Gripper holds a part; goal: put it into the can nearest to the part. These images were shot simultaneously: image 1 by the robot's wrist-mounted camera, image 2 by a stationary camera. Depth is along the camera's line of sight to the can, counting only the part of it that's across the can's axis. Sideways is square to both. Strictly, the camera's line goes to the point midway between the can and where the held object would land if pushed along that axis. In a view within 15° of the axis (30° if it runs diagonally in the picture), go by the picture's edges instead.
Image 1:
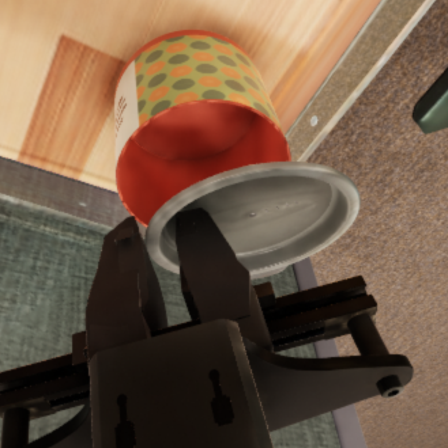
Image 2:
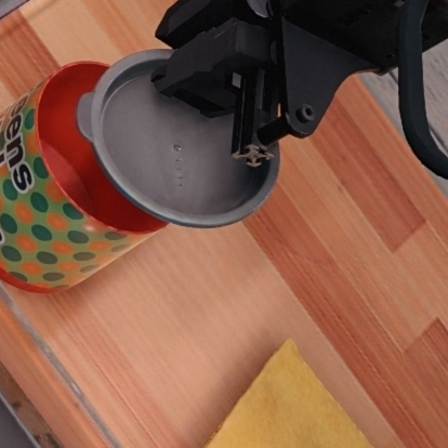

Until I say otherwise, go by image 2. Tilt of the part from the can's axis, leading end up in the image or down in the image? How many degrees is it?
down, 12°

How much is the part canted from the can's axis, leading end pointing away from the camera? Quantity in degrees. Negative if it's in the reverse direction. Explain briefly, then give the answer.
Leading end at (178, 145)
10 mm back along its center line: (189, 130)
If it were straight, that would be at (197, 132)
The difference has a component of 3.8 px toward the camera
At about 2.1 px/mm, that's 3.8 / 2.1 = 1.8 mm
Its rear end leans asin(1.8 / 10) = 10° that way, so its leading end points away from the camera
Answer: 10
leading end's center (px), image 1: (248, 214)
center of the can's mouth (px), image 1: (204, 178)
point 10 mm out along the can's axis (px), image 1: (208, 196)
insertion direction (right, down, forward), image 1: [-0.13, -0.71, 0.69]
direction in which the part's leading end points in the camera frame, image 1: [-0.17, -0.87, 0.46]
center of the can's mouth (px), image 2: (113, 146)
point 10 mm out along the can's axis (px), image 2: (131, 134)
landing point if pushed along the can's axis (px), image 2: (125, 181)
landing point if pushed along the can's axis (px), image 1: (233, 159)

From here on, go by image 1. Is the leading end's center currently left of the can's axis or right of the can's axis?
right

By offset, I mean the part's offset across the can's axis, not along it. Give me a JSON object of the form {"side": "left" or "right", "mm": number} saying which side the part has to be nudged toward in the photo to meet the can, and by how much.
{"side": "left", "mm": 11.5}
